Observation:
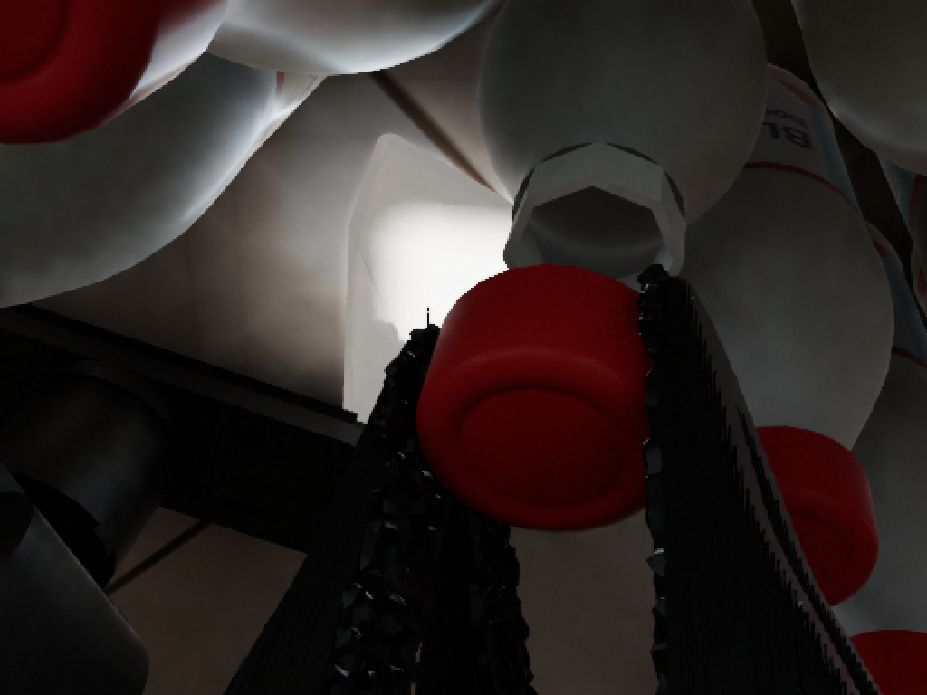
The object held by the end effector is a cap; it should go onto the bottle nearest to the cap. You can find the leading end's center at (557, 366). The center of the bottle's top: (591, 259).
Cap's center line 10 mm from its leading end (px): (546, 424)
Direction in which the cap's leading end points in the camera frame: [0.20, -0.63, 0.75]
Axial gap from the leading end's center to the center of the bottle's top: 19.7 mm
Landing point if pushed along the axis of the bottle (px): (573, 282)
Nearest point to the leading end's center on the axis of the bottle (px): (577, 341)

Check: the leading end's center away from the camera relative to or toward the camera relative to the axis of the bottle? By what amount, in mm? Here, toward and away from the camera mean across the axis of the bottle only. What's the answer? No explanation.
4.1 mm away

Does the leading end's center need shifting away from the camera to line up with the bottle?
No

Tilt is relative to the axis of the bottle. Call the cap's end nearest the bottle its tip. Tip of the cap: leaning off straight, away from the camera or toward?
Toward

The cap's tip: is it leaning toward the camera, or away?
toward

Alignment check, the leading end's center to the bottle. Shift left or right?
Right
